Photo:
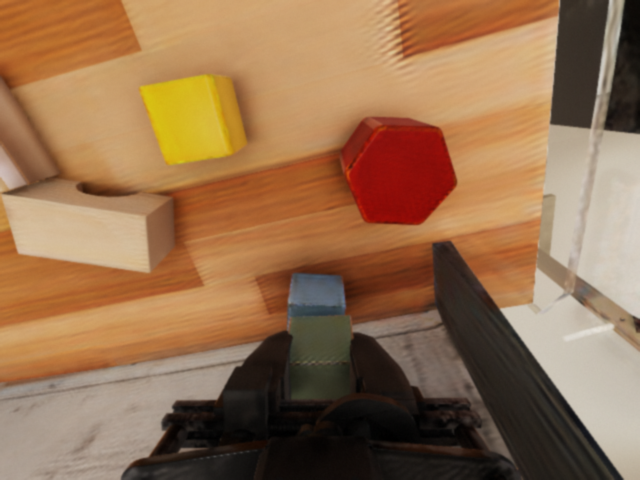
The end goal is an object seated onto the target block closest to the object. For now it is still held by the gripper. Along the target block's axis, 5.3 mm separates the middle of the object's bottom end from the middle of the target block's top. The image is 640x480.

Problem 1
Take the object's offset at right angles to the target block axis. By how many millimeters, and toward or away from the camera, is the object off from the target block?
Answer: 2.1 mm away from the camera.
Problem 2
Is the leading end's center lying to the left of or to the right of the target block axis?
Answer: Right
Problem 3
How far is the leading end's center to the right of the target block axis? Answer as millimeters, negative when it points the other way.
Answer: 3.5
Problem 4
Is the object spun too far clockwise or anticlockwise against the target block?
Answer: anticlockwise
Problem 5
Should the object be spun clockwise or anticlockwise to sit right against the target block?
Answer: clockwise
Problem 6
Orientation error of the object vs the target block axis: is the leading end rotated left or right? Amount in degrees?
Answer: 0°
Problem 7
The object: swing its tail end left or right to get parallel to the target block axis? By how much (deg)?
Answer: 0°
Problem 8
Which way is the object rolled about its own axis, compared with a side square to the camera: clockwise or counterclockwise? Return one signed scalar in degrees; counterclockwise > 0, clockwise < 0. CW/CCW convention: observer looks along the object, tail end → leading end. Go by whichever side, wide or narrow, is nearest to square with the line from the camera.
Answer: 4
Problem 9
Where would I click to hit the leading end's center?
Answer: (321, 338)
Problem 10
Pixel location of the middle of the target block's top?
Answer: (315, 327)
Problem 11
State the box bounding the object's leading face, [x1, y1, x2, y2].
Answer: [289, 314, 351, 360]
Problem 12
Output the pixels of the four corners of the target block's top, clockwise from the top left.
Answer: (287, 303), (346, 306), (340, 350), (286, 347)
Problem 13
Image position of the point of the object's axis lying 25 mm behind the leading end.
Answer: (321, 379)
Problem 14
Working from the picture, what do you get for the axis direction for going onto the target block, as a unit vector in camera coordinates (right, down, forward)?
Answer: [0.01, -0.44, 0.90]
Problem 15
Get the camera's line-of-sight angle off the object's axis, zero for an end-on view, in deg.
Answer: 43°
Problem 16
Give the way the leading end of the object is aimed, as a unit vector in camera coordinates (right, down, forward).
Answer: [0.02, -0.43, 0.90]
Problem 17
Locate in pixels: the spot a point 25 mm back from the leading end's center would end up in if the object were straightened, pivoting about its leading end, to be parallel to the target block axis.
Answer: (321, 379)
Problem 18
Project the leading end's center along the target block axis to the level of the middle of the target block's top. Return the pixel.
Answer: (321, 330)
